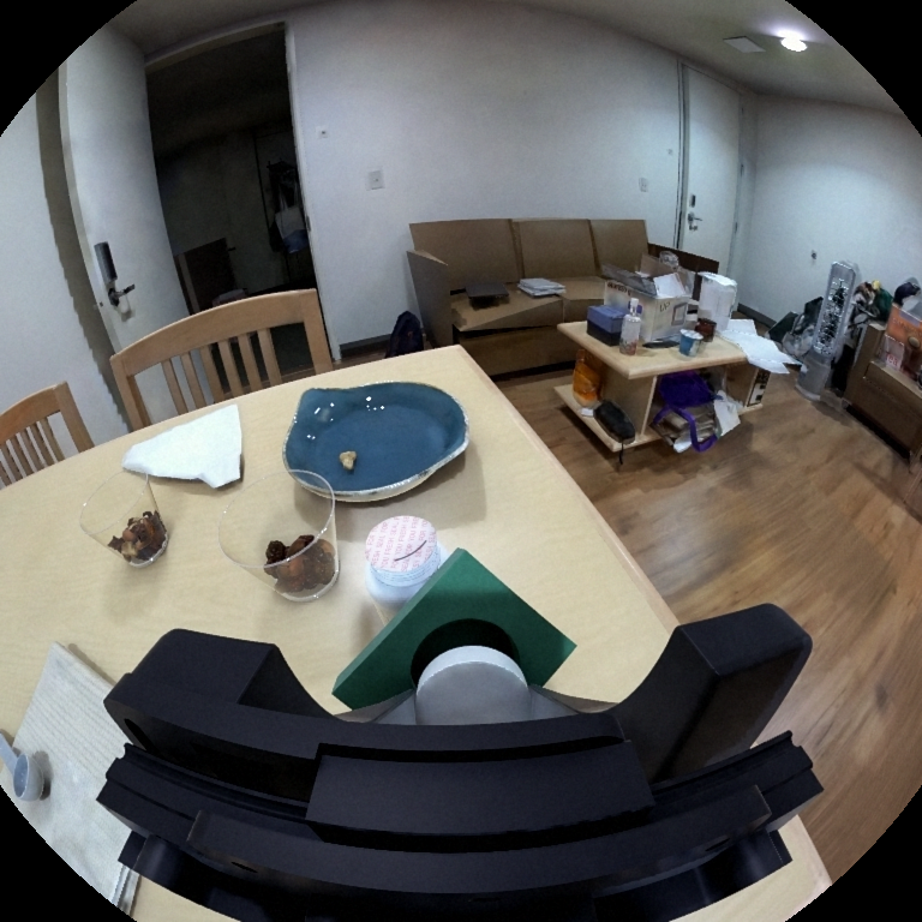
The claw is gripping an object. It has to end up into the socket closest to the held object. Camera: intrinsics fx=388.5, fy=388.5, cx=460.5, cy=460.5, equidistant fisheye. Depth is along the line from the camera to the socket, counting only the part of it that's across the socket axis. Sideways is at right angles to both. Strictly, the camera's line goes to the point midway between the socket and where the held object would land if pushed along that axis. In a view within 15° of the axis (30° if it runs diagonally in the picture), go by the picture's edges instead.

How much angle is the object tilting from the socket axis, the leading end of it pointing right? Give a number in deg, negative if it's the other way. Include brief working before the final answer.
Leading end at (472, 694)
10 mm back along its center line: (472, 705)
If it were straight, that would be at (477, 704)
The difference has a component of 4.4 px left
At about 2.6 px/mm, that's 4.4 / 2.6 = 1.7 mm
Its rear end leans asin(1.7 / 10) = 10° that way, so its leading end points right
So: 10
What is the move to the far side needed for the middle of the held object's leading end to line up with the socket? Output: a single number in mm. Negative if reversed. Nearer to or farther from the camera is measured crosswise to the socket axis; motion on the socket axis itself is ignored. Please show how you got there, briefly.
Leading end at (472, 694), socket at (467, 670)
Gap along the axis ≈ 5.0 mm
Pushed straight in, it lands at (469, 689)
Its miss has a component of 18.3 px to the far side
Scale that way ≈ 2.1 px/mm
Offset = 18.3 / 2.1 = 8.7 mm
So: -8.7
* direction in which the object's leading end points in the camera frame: [0.00, 0.14, 0.99]
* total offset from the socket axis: 9.1 mm
